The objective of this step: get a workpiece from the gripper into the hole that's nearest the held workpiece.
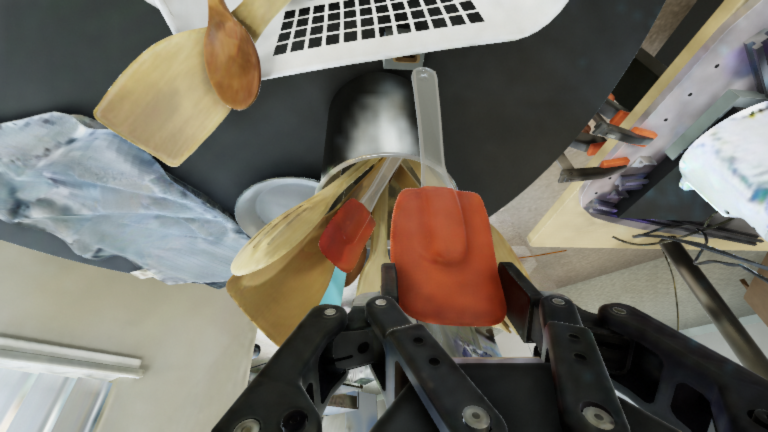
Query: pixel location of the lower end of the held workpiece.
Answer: [423, 69]

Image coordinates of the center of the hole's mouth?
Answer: [406, 58]

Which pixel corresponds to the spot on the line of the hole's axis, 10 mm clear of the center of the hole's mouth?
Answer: [407, 63]

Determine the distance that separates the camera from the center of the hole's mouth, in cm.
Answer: 37.2 cm

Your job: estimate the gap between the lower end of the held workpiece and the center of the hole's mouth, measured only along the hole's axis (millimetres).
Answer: 35.5 mm

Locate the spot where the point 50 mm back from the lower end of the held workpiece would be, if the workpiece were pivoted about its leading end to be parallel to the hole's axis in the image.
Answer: [431, 97]

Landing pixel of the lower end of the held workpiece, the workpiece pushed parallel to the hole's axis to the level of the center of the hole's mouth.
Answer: [418, 52]

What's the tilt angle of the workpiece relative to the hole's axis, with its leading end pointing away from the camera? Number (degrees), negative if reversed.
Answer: 3

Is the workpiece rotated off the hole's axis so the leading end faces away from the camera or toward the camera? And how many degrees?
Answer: Away, 3 degrees

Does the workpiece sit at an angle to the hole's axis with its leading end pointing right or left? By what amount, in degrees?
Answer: Right, 4 degrees

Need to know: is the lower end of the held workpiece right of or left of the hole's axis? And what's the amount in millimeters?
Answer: Right, 13.2 mm
